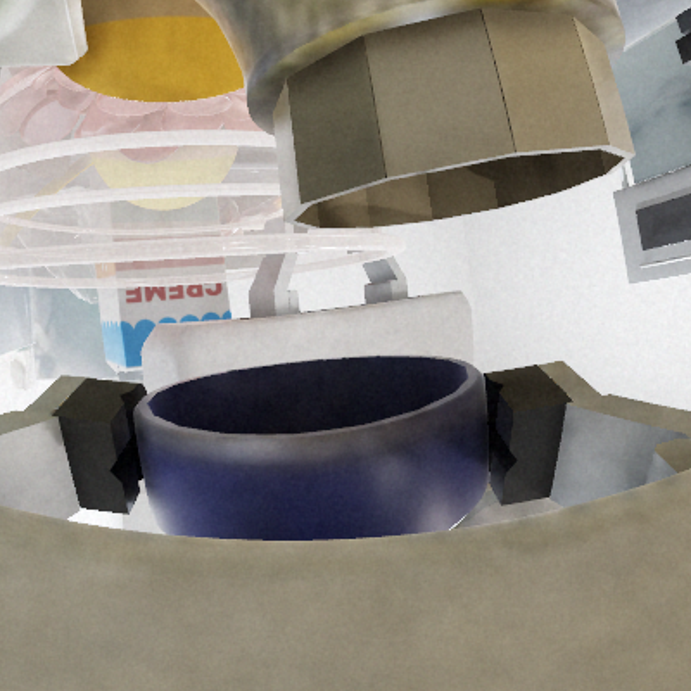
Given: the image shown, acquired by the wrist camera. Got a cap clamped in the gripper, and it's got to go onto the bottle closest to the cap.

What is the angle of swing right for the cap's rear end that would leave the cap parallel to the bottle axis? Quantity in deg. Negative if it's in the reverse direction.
1

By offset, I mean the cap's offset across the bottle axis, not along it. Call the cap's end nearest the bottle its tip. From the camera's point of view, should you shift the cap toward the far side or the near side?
The near side

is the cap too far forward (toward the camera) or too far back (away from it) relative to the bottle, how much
too far back, 13.0 mm

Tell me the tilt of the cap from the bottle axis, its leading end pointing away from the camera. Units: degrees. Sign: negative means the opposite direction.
-2

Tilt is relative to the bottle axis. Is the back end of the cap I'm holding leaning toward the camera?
No.
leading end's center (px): [307, 386]
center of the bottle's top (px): [461, 198]
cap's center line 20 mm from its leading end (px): [319, 494]
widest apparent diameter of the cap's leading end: 352 px
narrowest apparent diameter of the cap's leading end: 79 px
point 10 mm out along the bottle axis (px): [472, 267]

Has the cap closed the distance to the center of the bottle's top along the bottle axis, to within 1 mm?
no
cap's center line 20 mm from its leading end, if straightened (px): [320, 495]
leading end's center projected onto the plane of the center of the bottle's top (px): [291, 233]
